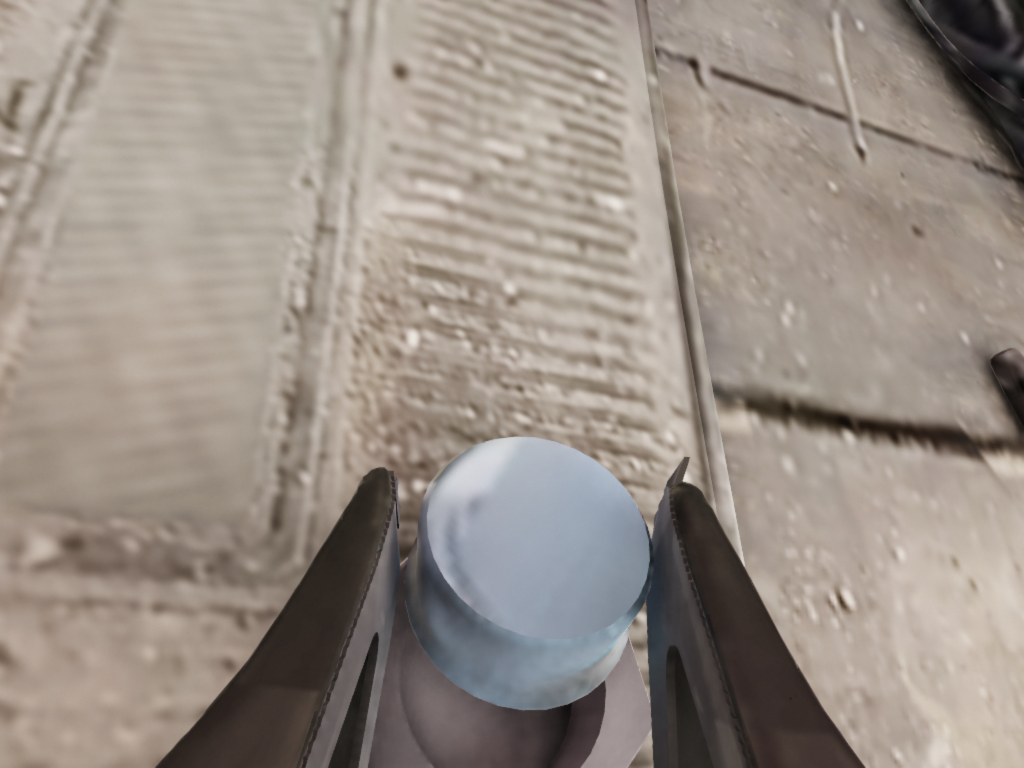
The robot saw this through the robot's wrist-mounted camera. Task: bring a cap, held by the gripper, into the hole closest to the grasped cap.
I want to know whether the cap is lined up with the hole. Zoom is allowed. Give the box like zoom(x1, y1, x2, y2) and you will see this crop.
zoom(210, 258, 720, 768)
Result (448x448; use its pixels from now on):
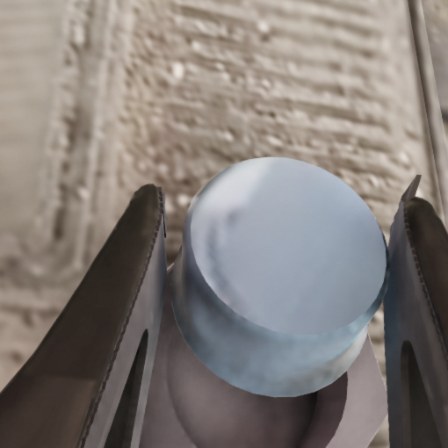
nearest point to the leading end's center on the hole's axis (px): (291, 359)

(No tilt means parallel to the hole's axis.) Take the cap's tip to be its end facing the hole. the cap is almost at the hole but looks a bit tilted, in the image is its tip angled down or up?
its tip is angled down.
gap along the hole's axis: 0.0136 m
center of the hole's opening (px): (260, 367)
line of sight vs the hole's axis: 22.5°

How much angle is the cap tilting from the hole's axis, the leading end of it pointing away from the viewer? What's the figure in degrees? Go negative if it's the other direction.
6.1
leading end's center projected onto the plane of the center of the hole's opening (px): (242, 307)
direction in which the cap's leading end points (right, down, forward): [-0.19, 0.63, 0.76]
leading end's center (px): (270, 294)
